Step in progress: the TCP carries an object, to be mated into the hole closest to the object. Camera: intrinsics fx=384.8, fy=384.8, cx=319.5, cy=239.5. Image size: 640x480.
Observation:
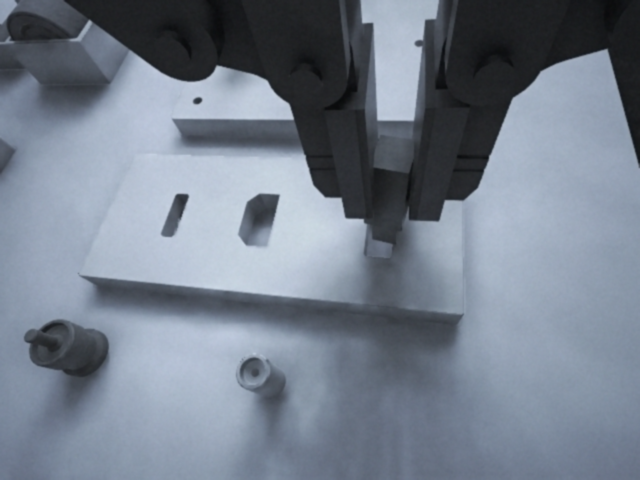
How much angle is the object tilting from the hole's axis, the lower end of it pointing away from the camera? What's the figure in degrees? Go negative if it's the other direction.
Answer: -0.5

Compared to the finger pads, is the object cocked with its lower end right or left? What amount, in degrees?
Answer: 0.0 deg

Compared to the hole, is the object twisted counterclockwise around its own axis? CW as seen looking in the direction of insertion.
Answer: no

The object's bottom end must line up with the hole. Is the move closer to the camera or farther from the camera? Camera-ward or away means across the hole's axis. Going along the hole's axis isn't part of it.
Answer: closer

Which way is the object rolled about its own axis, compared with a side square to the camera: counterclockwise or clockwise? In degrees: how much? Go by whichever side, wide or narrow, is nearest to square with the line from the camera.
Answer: 12.7 deg clockwise

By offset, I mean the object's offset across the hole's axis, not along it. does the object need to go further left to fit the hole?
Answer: yes

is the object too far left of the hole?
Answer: no
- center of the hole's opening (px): (380, 226)
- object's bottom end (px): (392, 214)
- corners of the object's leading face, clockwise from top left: (389, 186), (411, 190), (395, 244), (372, 239)
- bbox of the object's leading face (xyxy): [372, 186, 411, 244]
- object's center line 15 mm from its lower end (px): (393, 181)
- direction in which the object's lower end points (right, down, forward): [0.15, 0.47, 0.87]
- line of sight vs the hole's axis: 29.8 deg

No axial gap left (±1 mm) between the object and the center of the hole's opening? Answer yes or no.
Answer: no
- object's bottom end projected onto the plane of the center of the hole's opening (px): (392, 221)
